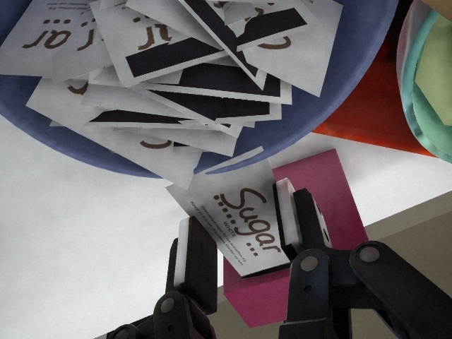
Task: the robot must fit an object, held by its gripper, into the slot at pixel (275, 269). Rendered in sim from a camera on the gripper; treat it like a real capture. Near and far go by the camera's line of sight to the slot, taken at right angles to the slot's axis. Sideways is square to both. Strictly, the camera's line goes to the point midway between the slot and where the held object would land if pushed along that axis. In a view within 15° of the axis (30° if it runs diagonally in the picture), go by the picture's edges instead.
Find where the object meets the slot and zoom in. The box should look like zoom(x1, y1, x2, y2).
zoom(140, 129, 350, 339)
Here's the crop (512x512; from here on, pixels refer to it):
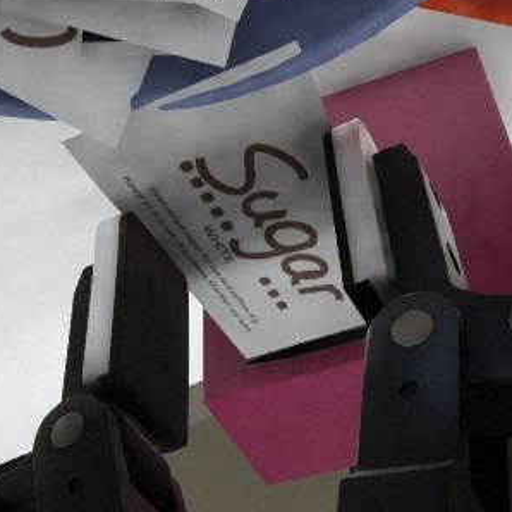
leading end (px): [324, 335]
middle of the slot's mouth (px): [328, 341]
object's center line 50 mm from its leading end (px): [213, 154]
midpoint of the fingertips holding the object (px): [248, 196]
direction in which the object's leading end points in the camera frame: [0.44, 0.73, 0.53]
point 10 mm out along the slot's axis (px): [312, 313]
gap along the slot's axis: 11 mm
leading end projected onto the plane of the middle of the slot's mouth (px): [342, 365]

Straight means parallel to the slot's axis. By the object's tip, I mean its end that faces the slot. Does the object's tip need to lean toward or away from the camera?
It needs to lean away from the camera.

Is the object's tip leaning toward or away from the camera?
It's leaning toward the camera.

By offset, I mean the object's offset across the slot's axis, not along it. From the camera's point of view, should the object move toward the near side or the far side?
Toward the far side.
